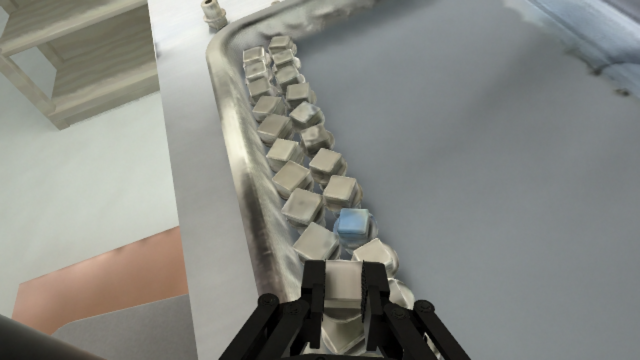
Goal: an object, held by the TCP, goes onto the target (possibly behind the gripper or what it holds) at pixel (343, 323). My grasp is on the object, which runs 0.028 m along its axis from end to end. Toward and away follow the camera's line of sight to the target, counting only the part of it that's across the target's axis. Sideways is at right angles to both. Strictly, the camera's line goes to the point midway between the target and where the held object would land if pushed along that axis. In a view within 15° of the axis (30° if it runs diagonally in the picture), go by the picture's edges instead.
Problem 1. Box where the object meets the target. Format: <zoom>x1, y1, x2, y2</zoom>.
<zoom>280, 240, 400, 360</zoom>
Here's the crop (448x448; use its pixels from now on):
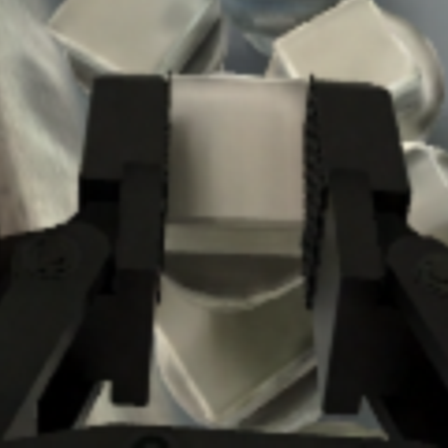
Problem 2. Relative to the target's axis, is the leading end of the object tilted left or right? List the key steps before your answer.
Leading end at (222, 236)
20 mm back along its center line: (231, 175)
If it were straight, that would be at (192, 172)
The difference has a component of 33.0 px right
At about 8.68 px/mm, that's 33.0 / 8.68 = 3.8 mm
Its upper end leans asin(3.8 / 20) = 11° that way, so its leading end points left
Final answer: left
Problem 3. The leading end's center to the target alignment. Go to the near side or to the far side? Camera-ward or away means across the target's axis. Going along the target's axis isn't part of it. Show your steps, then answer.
Leading end at (222, 236), target at (236, 310)
Gap along the axis ≈ 15.1 mm
Pushed straight on, it lands at (242, 278)
Its miss has a component of 25.0 px to the far side
Scale that way ≈ 7.39 px/mm
Offset = 25.0 / 7.39 = 3.4 mm
Final answer: near side
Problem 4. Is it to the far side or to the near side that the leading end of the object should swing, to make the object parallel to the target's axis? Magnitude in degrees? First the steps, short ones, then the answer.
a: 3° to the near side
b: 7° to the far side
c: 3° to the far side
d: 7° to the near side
Leading end at (222, 236)
20 mm back along its center line: (231, 175)
If it were straight, that would be at (192, 172)
The difference has a component of 19.0 px to the near side
At about 8.06 px/mm, that's 19.0 / 8.06 = 2.4 mm
Its upper end leans asin(2.4 / 20) = 7° that way, so its leading end points to the far side
Final answer: d
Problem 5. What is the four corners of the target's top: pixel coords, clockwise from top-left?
(129, 292), (256, 202), (347, 328), (213, 427)
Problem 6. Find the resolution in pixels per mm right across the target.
7.6
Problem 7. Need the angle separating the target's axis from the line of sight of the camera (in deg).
21°
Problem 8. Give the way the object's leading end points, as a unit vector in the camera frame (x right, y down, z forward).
[-0.01, 0.60, 0.80]
